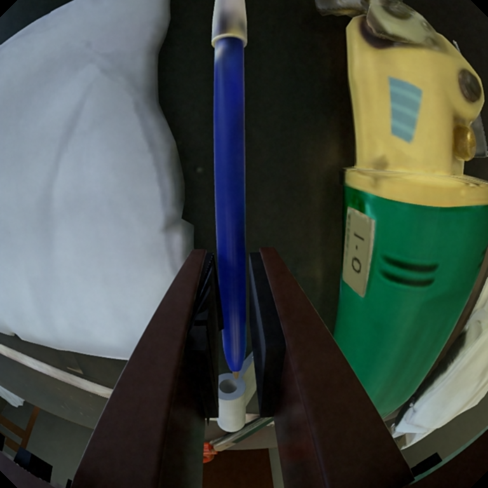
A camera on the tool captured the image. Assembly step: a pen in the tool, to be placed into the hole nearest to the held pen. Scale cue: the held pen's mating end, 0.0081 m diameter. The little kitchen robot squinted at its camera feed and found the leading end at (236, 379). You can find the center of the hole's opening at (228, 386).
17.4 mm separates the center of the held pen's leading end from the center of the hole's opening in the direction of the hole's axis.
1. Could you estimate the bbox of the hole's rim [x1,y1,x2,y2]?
[219, 379, 237, 393]

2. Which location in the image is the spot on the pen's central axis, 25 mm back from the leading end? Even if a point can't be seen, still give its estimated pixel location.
(234, 335)

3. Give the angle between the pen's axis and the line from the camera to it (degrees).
39

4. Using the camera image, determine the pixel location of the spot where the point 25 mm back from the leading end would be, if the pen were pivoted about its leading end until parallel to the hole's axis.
(234, 338)

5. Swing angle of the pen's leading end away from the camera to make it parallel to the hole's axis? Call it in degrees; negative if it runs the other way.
3

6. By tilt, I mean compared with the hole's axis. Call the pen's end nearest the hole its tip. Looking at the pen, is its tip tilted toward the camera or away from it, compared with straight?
toward

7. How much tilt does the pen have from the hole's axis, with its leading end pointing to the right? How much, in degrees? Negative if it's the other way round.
0

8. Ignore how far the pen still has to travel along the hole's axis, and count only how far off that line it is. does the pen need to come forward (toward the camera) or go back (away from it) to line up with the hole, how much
back, 9 mm

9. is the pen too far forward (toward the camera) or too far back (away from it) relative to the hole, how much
too far forward, 9 mm
